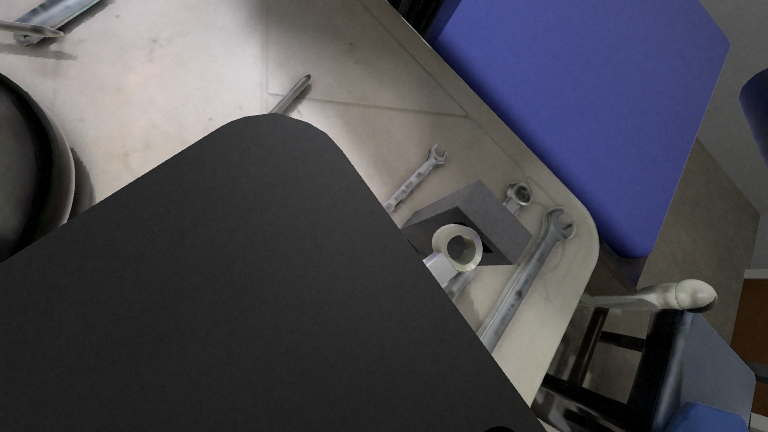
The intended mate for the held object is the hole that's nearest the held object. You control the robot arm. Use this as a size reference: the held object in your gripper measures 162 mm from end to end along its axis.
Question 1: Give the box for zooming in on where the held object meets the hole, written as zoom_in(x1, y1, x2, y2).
zoom_in(390, 150, 550, 310)
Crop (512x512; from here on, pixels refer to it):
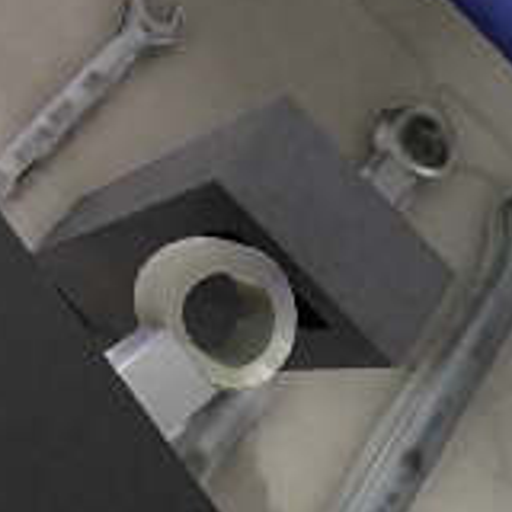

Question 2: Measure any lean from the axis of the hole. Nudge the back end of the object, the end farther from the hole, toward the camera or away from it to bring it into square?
Toward the camera

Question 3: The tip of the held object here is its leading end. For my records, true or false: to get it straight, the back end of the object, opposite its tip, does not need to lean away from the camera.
True

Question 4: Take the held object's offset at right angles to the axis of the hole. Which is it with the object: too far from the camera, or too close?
Too close to the camera, 16.7 mm.

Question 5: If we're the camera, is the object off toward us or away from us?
toward us

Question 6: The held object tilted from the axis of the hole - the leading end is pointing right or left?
right

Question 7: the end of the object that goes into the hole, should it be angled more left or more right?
left
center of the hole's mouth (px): [264, 280]
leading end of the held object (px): [271, 267]
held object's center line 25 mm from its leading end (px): [149, 367]

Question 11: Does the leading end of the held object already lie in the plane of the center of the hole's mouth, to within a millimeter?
no
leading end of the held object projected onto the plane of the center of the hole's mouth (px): [293, 238]
